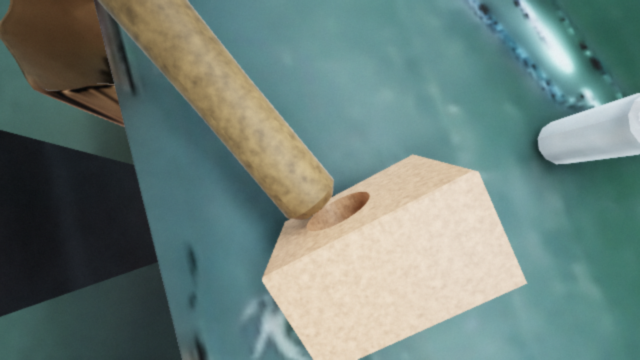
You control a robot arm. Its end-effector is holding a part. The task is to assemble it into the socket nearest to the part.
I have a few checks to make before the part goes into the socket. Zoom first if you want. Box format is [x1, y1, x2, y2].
[130, 0, 470, 340]
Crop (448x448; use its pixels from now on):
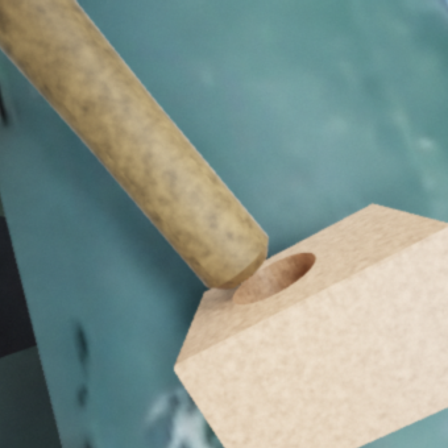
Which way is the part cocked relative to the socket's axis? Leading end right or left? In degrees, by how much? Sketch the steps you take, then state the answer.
Leading end at [244, 269]
50 mm back along its center line: [94, 93]
If it were straight, that would be at [133, 75]
The difference has a component of 41.1 px left
At about 4.73 px/mm, that's 41.1 / 4.73 = 8.7 mm
Its rear end leans asin(8.7 / 50) = 10° that way, so its leading end points right
=> 10° right
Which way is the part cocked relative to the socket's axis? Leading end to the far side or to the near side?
Far side
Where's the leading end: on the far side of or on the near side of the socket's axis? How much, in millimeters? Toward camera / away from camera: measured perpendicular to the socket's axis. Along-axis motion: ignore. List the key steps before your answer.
Leading end at [244, 269], socket at [273, 276]
Gap along the axis ≈ 4.0 mm
Pushed straight in, it lands at [252, 283]
Its miss has a component of 4.9 px to the far side
Scale that way ≈ 1.23 px/mm
Offset = 4.9 / 1.23 = 4.0 mm
=> 4.0 mm to the far side
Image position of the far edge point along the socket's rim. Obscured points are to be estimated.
[266, 266]
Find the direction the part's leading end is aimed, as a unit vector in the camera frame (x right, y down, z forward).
[0.62, 0.75, 0.24]
